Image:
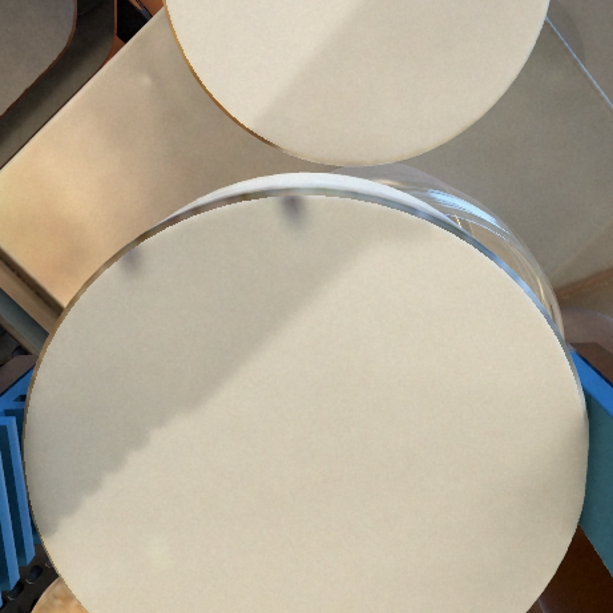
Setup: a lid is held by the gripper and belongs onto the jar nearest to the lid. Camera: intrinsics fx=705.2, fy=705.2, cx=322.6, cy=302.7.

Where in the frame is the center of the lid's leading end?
(309, 402)
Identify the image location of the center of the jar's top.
(412, 364)
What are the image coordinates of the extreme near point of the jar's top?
(387, 212)
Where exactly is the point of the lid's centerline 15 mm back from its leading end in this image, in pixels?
(306, 453)
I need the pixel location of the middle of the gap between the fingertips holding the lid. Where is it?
(308, 413)
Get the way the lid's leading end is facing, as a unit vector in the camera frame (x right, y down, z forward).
[0.00, -0.25, 0.97]
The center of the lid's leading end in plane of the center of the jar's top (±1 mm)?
no
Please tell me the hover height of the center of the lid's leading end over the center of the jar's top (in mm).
31.4
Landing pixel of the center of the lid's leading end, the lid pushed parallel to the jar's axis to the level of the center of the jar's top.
(311, 332)
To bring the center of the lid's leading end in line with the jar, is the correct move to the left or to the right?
right
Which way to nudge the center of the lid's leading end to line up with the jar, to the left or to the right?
right
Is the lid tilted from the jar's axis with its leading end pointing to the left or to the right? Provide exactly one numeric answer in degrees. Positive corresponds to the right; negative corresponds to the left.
0.0
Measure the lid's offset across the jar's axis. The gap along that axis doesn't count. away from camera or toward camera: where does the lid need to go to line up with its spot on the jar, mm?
away from camera, 9.3 mm
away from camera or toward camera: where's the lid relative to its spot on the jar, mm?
toward camera, 9.3 mm
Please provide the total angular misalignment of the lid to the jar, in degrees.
0.1
